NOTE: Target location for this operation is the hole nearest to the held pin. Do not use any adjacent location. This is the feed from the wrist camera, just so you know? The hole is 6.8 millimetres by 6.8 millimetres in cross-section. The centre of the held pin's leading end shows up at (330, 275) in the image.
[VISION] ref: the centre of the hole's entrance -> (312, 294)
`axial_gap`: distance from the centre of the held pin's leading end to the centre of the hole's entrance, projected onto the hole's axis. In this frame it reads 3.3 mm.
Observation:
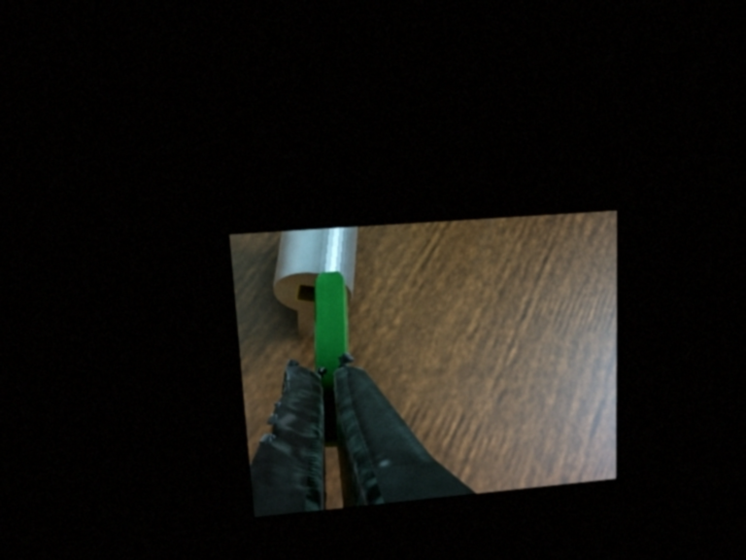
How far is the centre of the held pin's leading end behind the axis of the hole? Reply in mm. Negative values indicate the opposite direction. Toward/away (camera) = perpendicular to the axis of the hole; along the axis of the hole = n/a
-13.6
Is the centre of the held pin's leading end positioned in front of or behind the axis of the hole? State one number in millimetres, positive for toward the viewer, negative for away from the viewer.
+13.6
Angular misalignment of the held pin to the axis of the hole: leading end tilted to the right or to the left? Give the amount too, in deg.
Left, 6°
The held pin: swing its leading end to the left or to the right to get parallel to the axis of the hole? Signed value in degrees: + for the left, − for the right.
-6
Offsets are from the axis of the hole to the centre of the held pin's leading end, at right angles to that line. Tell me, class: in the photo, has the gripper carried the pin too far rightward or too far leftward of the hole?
It has carried it too far rightward.
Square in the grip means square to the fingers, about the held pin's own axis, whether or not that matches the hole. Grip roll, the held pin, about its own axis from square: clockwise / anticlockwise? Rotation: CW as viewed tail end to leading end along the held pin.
Anticlockwise
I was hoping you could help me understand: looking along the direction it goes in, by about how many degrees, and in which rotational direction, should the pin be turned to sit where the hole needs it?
14° clockwise
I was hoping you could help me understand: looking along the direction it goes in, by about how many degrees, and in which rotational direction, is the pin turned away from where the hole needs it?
14° counterclockwise
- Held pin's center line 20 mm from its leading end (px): (332, 362)
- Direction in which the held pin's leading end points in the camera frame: [-0.05, -0.84, 0.53]
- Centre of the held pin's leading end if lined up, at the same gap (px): (311, 306)
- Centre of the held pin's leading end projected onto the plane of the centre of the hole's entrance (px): (332, 262)
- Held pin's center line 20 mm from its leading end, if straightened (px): (322, 362)
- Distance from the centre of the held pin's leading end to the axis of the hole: 14.0 mm
